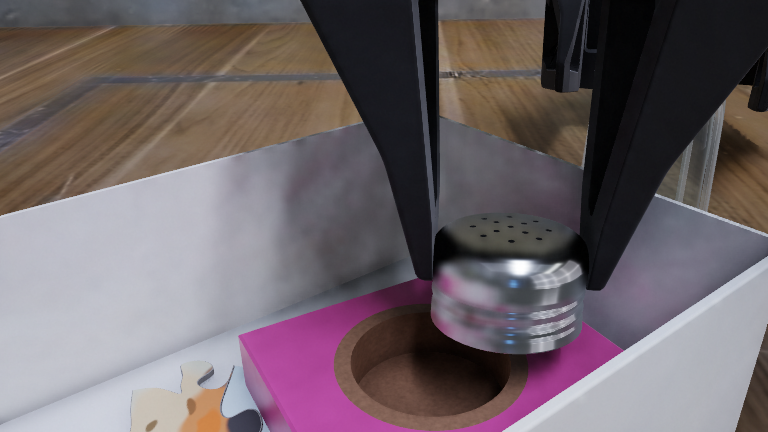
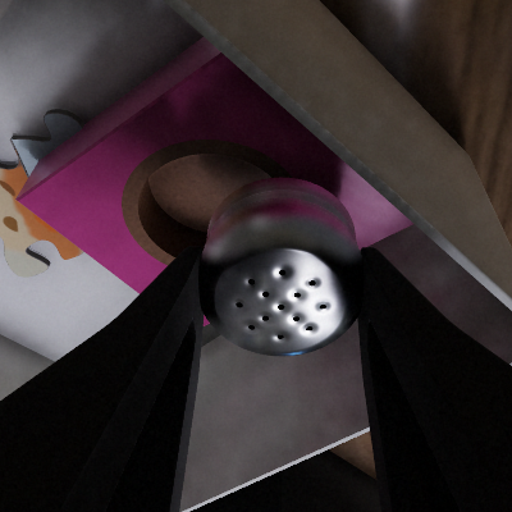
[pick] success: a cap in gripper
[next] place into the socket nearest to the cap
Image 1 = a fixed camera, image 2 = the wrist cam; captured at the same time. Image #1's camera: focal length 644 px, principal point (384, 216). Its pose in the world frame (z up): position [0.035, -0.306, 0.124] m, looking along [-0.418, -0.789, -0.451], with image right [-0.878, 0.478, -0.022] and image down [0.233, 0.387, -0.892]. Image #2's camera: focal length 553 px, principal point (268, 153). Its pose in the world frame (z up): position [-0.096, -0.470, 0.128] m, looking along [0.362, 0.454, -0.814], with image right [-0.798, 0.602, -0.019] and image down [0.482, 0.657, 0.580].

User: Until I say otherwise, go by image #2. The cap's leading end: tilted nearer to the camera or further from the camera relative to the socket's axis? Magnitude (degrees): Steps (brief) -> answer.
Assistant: If it were straight, the cap would be seen about 45° from end-on
It's seen about 36° from end-on
Its tail end leans 45 - 36 = 9° nearer to the camera, so its leading end points further from the camera
Answer: Further, 9 degrees
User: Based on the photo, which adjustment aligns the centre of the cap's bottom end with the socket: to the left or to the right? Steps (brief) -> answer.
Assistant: Leading end at (281, 241), socket at (213, 215)
Gap along the axis ≈ 11.5 mm
Pushed straight in, it lands at (281, 207)
Its miss has a component of 66.7 px to the right
Scale that way ≈ 4.11 px/mm
Offset = 66.7 / 4.11 = 16.2 mm
Answer: Left
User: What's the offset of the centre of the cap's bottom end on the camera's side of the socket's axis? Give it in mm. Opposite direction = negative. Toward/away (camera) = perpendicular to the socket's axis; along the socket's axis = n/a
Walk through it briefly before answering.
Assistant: Image #2: leading end at (281, 241), socket at (213, 215)
Image #1: leading end at (504, 316), socket at (430, 358)
Let g be the gap along the axis, d the offset away from image #2's camera, and s the offset to the right in image #2
s ≈ 16.3 mm
In image #2 it looks 3.8 mm out along the axis: 0.67 g + 0.74 d - 0.07 s = 3.8
In image #1 it looks 9.8 mm out along the axis: 0.77 g - 0.63 d - 0.1 s = 9.8
Solving: g = 11.7 mm, d = -3.9 mm
Answer: 3.9
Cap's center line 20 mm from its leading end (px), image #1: (510, 232)
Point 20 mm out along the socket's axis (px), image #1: (430, 286)
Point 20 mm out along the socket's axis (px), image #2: (204, 277)
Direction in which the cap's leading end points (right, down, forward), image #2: [0.02, -0.45, 0.89]
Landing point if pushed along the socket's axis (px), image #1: (501, 357)
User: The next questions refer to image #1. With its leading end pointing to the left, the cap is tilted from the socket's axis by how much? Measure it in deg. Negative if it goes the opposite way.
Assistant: 0
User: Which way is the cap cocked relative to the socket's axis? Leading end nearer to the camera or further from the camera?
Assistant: Nearer
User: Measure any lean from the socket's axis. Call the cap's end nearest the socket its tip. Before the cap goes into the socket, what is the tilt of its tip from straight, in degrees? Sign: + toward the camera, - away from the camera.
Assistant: +9°
